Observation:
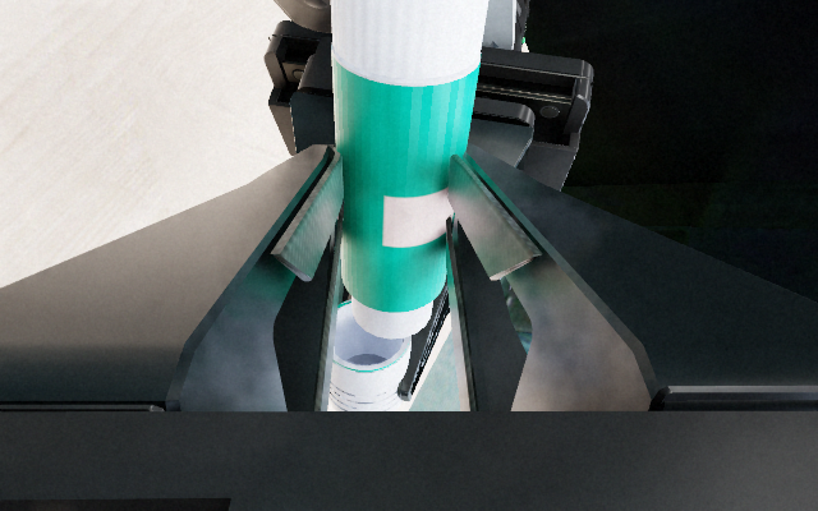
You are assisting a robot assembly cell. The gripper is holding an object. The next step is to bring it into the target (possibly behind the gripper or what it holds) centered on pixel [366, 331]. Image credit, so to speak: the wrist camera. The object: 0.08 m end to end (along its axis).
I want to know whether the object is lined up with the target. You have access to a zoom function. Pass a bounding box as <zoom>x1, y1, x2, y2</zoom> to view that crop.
<zoom>210, 80, 600, 470</zoom>
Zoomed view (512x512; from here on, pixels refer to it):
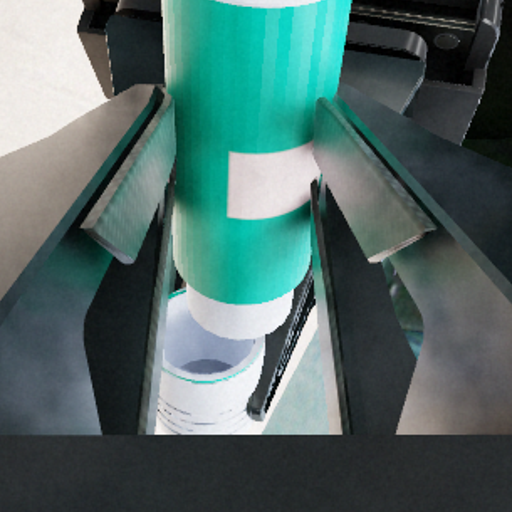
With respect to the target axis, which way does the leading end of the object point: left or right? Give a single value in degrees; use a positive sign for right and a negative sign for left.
-0.3
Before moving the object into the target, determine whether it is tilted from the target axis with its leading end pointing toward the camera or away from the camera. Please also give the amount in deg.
toward, 0.9°
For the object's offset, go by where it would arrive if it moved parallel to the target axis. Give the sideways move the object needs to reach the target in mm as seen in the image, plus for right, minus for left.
-6.6 mm
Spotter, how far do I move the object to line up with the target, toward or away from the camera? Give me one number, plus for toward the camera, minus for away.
-2.6 mm
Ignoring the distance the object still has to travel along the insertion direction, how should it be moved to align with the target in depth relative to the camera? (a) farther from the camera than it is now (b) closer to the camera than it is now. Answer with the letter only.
a
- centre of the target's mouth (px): x=205, y=329
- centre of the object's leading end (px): x=239, y=296
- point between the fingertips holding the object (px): x=245, y=132
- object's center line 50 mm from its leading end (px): x=252, y=68
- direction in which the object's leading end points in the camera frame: [-0.06, 0.70, 0.72]
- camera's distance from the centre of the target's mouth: 14.8 cm
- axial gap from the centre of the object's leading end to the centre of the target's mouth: 14.8 mm
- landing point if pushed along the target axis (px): x=237, y=341
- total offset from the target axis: 7.1 mm
